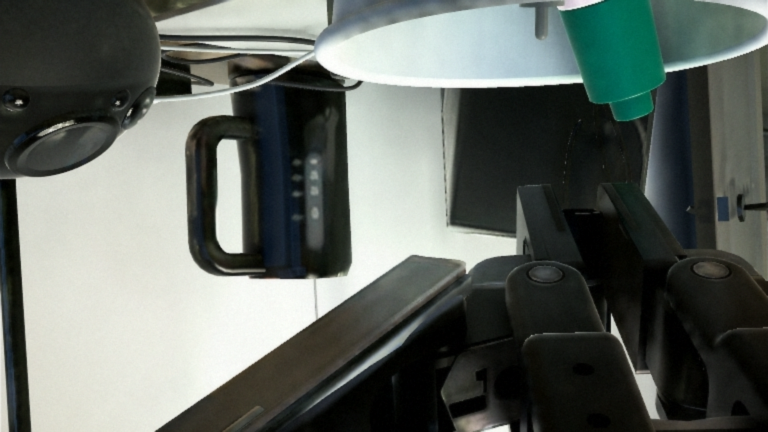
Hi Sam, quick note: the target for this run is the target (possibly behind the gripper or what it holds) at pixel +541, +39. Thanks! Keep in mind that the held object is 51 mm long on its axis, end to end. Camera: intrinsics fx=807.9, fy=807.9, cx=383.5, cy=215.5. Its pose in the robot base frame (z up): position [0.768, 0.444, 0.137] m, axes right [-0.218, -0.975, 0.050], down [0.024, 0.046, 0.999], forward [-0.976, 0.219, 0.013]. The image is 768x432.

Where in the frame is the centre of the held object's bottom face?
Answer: (574, 211)

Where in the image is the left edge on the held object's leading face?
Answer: (543, 211)

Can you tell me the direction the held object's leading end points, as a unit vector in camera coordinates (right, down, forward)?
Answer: [-0.04, -0.99, -0.09]

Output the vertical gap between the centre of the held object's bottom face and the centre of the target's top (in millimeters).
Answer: 34.9 mm

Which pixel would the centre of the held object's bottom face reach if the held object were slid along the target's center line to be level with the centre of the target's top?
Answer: (566, 37)

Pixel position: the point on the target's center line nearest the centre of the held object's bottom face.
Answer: (549, 212)

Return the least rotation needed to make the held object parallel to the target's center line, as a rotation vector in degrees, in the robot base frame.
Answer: [2, 4, 0]

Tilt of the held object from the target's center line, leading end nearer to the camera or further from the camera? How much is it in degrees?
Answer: nearer, 4°

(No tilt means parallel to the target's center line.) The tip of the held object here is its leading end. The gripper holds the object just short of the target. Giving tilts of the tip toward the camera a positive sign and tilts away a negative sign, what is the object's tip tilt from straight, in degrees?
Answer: +4°

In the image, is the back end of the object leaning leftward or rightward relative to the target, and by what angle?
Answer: Leftward, 2°

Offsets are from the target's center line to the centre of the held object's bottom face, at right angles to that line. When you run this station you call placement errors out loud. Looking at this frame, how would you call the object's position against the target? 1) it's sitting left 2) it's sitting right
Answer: 2

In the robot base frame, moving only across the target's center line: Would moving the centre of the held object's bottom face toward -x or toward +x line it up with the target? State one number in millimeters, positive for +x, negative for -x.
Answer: 0.2

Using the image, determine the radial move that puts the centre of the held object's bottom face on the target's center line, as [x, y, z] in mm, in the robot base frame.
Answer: [0.2, 4.8, 0.0]
